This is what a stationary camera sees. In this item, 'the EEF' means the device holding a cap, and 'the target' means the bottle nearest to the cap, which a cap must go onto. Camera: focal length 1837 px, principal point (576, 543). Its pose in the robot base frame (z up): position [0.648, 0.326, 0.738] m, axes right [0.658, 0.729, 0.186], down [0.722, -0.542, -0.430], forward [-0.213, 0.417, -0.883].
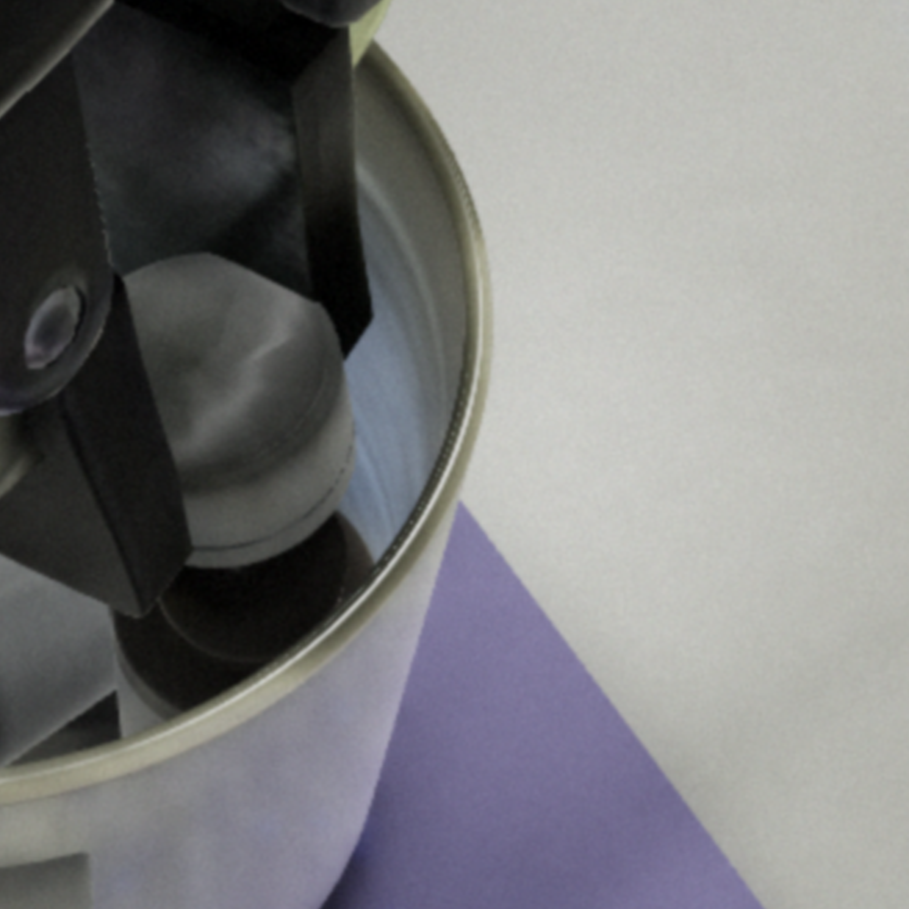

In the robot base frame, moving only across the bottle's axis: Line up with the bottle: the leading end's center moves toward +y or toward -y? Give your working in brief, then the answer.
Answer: Move to the right ≈ 2.6 mm, along [0.64, 0.76, 0.00]
Move away from the viewer ≈ -5.1 mm, along [-0.76, 0.64, 0.00]
y: 2.6 × 0.76 + -5.1 × 0.64 = -1.3 mm
=> -y
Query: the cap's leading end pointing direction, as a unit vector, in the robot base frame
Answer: [0.12, 0.10, -0.99]
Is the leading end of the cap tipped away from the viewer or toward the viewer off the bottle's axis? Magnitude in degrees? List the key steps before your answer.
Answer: Leading end at (224, 452)
10 mm back along its center line: (207, 386)
If it were straight, that would be at (227, 390)
The difference has a component of 3.2 px away from the viewer
At about 11.32 px/mm, that's 3.2 / 11.32 = 0.3 mm
Its top leans asin(0.3 / 10) = 2° that way, so its leading end points toward the viewer
=> Toward, 2 degrees
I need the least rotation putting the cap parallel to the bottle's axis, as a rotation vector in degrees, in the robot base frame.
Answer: [-6, 7, 0]
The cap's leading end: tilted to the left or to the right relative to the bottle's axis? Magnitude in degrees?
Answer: Right, 9 degrees
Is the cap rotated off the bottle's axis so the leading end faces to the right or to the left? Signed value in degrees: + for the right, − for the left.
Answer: 9
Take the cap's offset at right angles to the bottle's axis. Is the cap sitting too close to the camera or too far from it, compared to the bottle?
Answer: Too far
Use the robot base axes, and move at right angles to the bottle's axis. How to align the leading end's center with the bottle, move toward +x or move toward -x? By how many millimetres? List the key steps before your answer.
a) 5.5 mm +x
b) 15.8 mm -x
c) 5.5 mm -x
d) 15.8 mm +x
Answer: Move to the right ≈ 2.6 mm, along [0.64, 0.76, 0.00]
Move away from the viewer ≈ -5.1 mm, along [-0.76, 0.64, 0.00]
x: 2.6 × 0.64 + -5.1 × -0.76 = 5.5 mm
=> a
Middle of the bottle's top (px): (251, 553)
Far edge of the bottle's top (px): (255, 468)
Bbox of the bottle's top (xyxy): [153, 469, 347, 641]
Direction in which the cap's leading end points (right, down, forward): [-0.03, 0.46, 0.89]
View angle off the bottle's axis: 25 degrees
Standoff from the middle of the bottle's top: 8.3 mm
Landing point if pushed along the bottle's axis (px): (223, 498)
